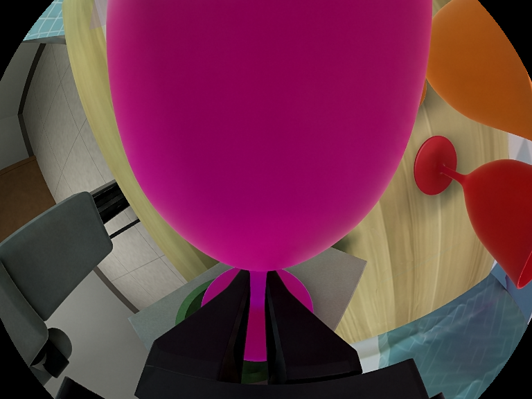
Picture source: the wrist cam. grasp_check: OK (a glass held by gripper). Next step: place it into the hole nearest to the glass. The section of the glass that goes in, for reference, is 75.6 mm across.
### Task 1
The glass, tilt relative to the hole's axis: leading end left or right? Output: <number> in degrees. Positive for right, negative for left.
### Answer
0.7
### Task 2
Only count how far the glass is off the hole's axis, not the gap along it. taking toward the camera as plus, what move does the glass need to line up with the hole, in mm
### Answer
+5 mm
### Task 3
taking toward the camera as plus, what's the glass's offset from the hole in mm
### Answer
-5 mm
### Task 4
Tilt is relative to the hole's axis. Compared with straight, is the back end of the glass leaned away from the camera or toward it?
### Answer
Toward the camera
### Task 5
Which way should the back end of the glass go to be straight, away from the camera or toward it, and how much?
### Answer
Away from the camera, 10.0 degrees.
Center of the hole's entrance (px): (241, 320)
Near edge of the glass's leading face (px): (260, 361)
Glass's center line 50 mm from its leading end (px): (258, 265)
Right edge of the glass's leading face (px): (311, 304)
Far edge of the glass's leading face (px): (255, 265)
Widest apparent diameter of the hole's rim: 116 px
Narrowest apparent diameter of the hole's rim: 94 px
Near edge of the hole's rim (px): (241, 374)
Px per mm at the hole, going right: 1.5
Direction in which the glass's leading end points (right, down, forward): [-0.04, 0.83, 0.56]
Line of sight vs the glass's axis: 24.6°
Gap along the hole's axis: 0.8 cm
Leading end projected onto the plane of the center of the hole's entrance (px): (257, 314)
